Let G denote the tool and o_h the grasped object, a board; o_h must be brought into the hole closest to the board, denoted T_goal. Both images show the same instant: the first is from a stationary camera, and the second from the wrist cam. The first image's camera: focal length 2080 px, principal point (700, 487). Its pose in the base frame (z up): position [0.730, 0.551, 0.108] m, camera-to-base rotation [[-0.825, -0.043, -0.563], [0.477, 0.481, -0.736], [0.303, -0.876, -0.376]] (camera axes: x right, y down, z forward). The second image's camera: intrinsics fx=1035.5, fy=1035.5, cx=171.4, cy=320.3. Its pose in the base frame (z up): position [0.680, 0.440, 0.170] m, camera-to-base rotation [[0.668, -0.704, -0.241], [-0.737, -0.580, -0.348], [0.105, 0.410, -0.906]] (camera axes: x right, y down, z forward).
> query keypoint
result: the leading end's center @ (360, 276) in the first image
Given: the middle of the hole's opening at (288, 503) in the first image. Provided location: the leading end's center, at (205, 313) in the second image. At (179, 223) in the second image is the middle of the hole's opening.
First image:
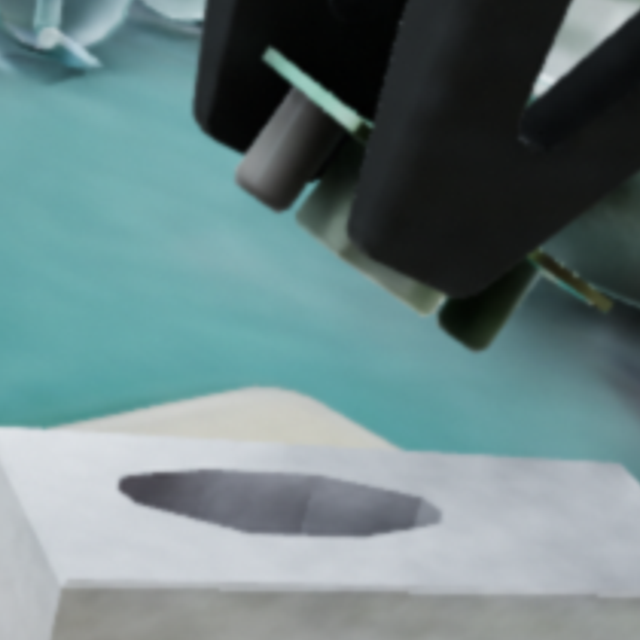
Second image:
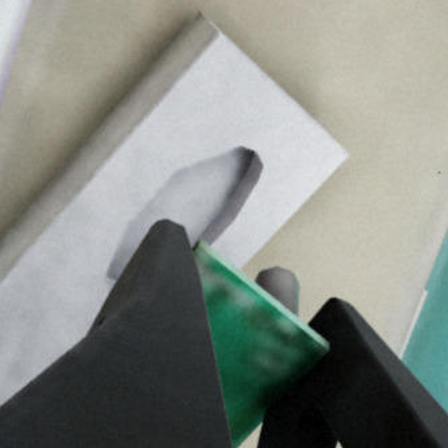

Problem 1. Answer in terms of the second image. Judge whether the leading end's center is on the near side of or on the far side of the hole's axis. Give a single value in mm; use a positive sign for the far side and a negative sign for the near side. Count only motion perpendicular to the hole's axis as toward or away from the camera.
5.7

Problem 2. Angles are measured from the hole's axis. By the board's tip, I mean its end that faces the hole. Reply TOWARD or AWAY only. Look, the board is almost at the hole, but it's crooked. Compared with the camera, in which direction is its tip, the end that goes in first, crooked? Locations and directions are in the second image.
TOWARD

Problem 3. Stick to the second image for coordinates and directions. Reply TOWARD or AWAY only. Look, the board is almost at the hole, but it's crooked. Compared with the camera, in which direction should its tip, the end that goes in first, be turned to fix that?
AWAY

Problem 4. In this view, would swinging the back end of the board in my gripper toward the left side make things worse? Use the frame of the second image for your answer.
Yes

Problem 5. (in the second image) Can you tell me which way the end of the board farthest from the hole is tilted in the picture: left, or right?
Left
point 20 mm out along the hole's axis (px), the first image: (340, 304)
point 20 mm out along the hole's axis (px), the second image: (196, 272)
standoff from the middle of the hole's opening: 21.1 mm
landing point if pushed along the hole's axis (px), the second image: (186, 258)
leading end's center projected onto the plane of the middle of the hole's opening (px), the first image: (306, 481)
